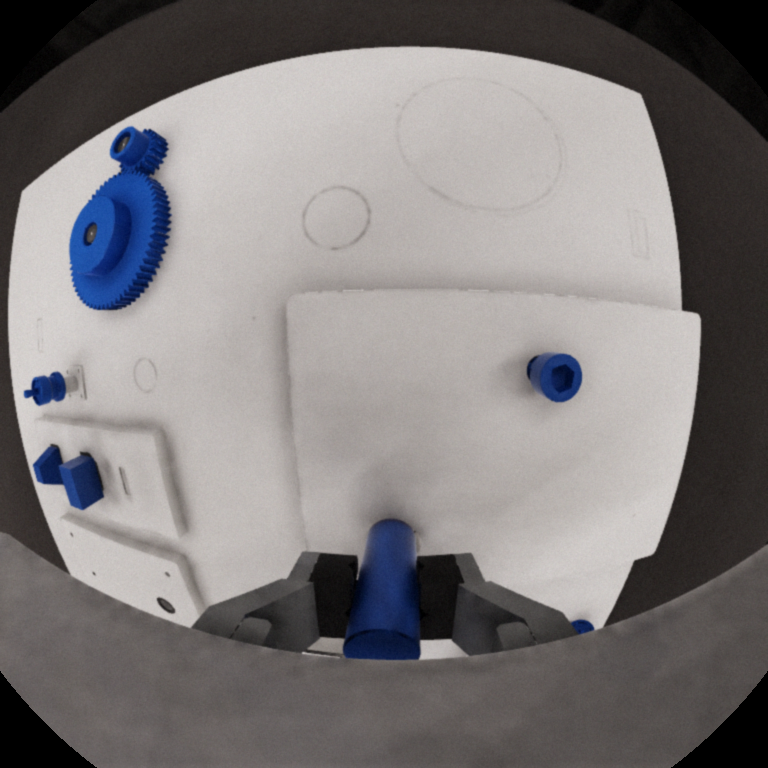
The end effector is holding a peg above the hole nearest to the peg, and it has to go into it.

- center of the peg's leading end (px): [391, 538]
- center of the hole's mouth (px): [396, 544]
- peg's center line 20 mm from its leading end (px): [388, 573]
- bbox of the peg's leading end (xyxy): [367, 517, 415, 558]
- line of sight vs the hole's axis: 37 degrees
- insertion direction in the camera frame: [0.06, -0.16, 0.99]
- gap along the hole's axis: 1.6 mm
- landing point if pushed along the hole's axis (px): [391, 536]
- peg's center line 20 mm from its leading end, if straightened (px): [388, 578]
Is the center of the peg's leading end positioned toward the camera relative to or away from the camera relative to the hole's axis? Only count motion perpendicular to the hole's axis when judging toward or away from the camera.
toward
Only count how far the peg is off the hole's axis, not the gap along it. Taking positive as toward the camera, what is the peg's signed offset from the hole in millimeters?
+3.4 mm
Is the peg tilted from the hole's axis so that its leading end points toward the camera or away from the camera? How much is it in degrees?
5 degrees away
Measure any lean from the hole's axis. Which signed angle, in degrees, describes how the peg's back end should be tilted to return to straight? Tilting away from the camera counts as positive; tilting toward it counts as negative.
+5°
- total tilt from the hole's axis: 5 degrees
